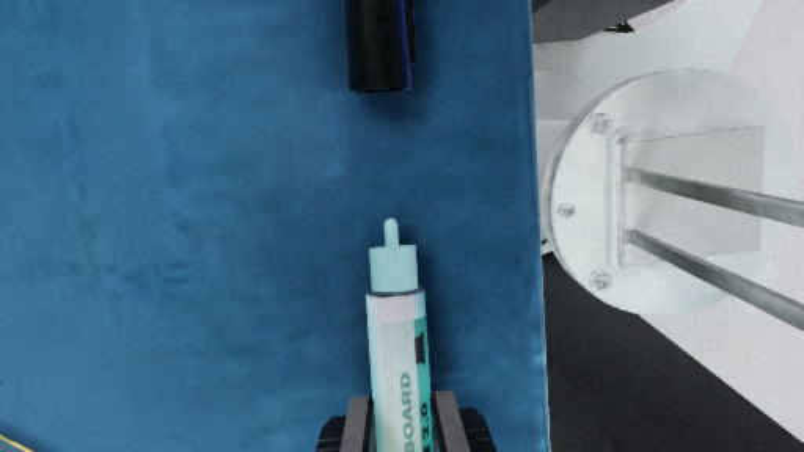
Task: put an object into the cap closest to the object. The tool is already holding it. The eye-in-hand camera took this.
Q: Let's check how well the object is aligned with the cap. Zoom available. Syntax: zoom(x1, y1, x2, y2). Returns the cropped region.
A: zoom(140, 0, 580, 440)
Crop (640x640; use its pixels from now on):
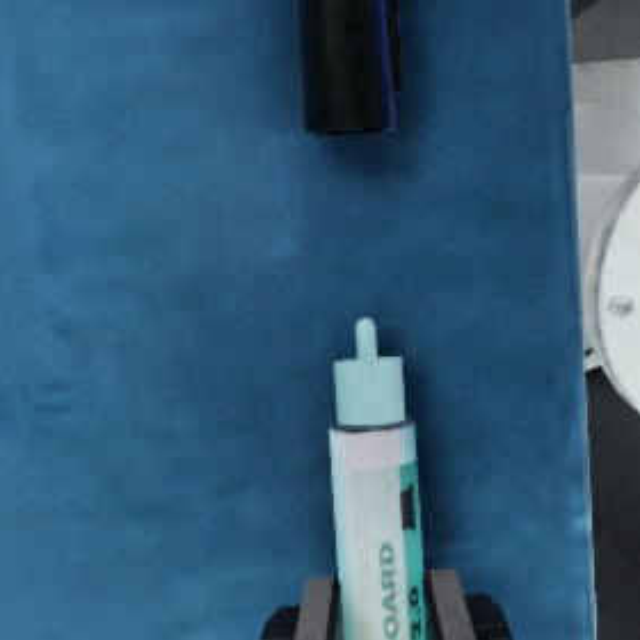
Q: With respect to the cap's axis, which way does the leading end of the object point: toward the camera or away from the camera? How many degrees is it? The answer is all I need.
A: Away, 12°
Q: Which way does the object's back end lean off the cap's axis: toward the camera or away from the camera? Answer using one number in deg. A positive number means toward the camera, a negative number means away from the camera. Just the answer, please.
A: 12
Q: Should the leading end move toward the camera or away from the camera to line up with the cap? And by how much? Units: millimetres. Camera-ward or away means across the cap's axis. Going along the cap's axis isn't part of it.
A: Hard to tell from this view: probably between 7.0 mm toward and 22.0 mm away. I'd look again from closer, or from another side.
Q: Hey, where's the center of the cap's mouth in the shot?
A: [349, 132]
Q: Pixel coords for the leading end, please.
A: [365, 317]
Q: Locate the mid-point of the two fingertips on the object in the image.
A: [385, 639]
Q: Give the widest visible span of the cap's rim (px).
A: 78 px
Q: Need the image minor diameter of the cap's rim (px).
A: 5 px
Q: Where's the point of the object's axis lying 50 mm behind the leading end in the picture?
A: [382, 584]
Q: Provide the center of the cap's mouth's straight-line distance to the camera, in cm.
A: 13.0 cm
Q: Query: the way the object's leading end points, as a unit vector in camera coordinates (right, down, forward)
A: [-0.06, -1.00, -0.01]
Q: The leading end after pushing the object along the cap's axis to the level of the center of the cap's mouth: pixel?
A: [351, 131]
